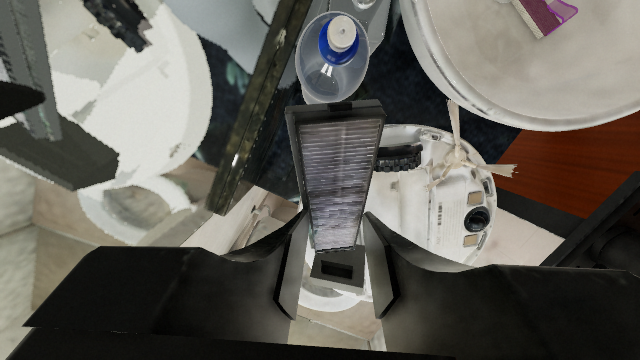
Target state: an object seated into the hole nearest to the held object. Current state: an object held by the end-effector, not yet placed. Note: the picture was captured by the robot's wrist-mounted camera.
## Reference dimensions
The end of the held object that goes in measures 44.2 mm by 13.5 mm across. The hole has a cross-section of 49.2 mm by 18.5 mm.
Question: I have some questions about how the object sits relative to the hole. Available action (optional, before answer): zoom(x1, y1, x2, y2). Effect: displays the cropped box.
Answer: zoom(220, 100, 460, 340)
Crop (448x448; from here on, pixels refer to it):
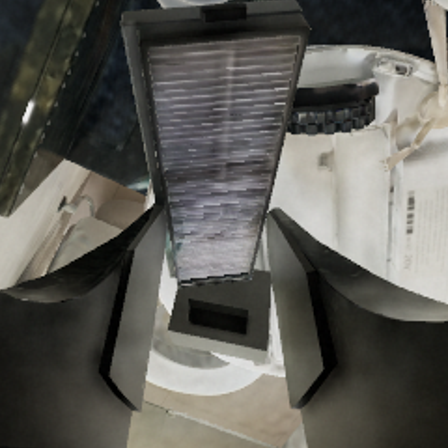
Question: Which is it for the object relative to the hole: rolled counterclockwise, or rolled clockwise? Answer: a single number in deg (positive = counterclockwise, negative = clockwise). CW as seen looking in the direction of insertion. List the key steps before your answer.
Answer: Across its leading end, its midline runs from [169, 278] to [248, 269]
Matched to the hole, that would run from [170, 266] to [249, 281]
So it's rolled about 18° counterclockwise
Answer: 18
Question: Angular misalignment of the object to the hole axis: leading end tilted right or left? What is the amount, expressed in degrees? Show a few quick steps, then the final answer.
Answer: Leading end at [209, 273]
50 mm back along its center line: [209, 227]
If it were straight, that would be at [203, 227]
The difference has a component of 6.5 px right
At about 2.22 px/mm, that's 6.5 / 2.22 = 2.9 mm
Its rear end leans asin(2.9 / 50) = 3° that way, so its leading end points left
Answer: 3 degrees left
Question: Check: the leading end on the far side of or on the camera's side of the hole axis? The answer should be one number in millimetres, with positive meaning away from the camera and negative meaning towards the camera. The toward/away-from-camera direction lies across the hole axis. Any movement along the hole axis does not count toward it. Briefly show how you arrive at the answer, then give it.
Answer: Leading end at [209, 273], hole at [215, 316]
Gap along the axis ≈ 103.2 mm
Pushed straight in, it lands at [216, 329]
Its miss has a component of 13.8 px towards the camera
Scale that way ≈ 1.38 px/mm
Offset = 13.8 / 1.38 = 10.0 mm
Answer: -10.0
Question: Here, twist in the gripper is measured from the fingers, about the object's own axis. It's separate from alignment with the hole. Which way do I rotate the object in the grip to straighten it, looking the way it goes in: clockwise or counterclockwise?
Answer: clockwise
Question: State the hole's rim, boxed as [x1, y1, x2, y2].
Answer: [186, 299, 247, 334]
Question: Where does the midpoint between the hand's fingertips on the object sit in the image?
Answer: [214, 204]
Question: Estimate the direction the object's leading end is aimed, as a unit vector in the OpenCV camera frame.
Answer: [0.04, 0.67, 0.74]
